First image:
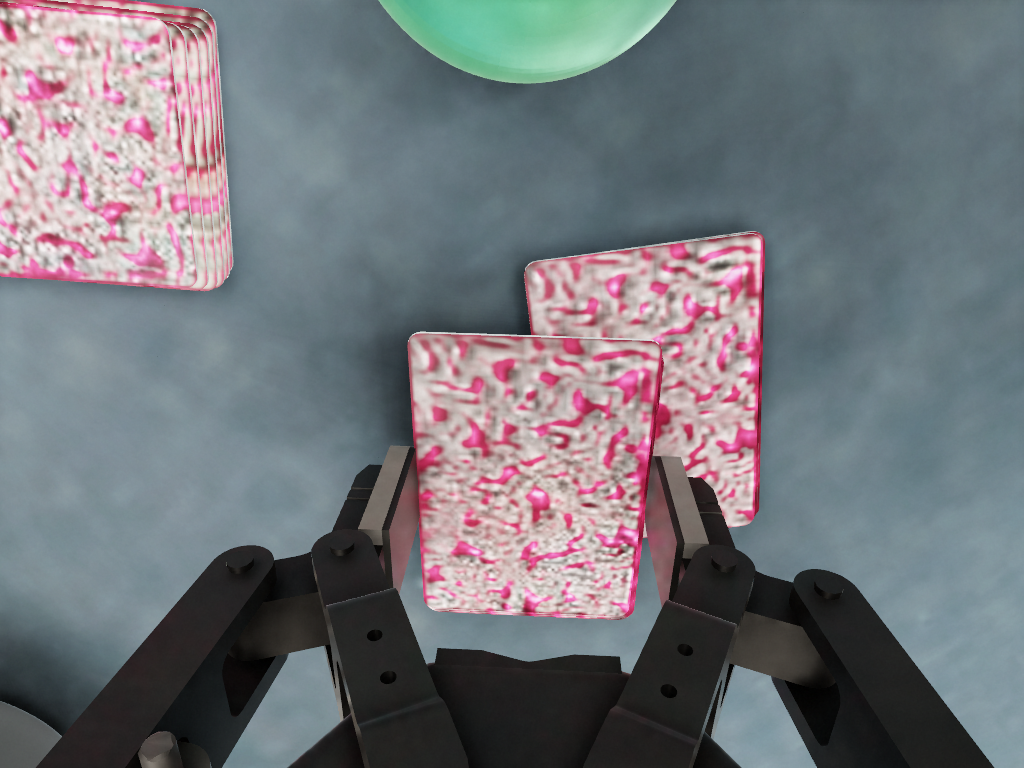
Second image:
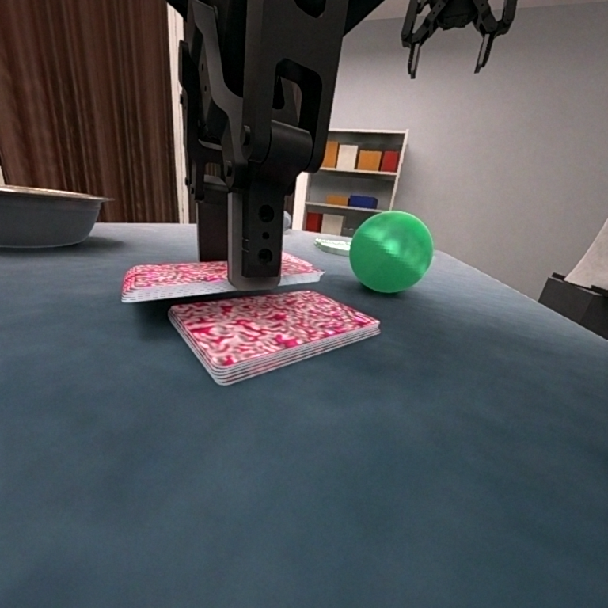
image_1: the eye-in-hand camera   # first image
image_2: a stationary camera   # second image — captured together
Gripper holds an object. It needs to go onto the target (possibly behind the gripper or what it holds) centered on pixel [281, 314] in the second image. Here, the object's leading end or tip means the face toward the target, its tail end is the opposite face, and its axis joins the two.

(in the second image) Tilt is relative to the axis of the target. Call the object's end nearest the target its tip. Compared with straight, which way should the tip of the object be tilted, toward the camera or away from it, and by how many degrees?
Away from the camera, 3°
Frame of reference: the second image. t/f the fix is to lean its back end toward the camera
true
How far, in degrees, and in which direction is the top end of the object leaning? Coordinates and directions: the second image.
5° to the left
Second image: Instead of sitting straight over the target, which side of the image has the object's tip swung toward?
Right
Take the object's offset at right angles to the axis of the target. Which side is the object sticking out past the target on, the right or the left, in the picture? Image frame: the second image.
left
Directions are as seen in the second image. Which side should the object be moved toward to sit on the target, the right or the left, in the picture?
right
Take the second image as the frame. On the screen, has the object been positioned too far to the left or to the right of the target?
It has been positioned too far to the left.
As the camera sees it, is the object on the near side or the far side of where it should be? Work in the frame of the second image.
the far side
